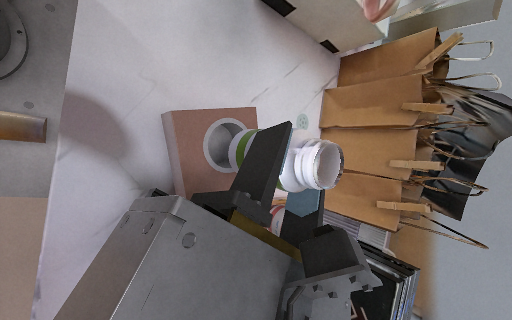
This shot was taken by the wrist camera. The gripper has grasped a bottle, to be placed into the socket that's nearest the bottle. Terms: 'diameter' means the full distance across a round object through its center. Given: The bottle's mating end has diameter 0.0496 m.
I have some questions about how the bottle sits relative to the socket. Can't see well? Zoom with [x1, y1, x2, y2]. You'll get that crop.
[160, 40, 350, 230]
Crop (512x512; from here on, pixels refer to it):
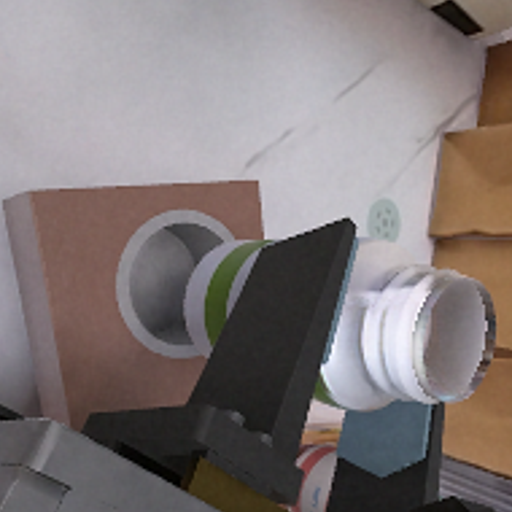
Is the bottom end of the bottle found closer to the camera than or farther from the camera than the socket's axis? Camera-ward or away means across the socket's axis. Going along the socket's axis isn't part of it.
Farther
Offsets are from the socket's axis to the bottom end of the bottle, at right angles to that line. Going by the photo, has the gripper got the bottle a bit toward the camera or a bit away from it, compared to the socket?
A bit away from the camera, 8 mm.
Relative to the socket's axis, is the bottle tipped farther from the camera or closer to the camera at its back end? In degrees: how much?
Closer, 1 degree
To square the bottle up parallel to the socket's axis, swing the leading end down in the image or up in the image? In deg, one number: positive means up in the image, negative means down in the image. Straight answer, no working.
0
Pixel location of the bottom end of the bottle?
(236, 304)
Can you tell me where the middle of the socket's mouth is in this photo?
(187, 285)
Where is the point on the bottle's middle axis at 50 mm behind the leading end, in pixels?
(326, 318)
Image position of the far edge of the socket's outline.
(237, 292)
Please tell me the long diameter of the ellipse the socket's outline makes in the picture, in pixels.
123 px
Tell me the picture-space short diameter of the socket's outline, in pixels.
109 px
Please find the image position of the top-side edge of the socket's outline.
(195, 223)
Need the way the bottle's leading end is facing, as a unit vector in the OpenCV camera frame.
[-0.59, -0.12, 0.80]
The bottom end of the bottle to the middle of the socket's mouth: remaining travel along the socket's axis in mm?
25 mm
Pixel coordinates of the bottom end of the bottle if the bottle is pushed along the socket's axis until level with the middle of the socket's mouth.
(203, 299)
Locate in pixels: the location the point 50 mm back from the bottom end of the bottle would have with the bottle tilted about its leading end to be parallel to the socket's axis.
(327, 318)
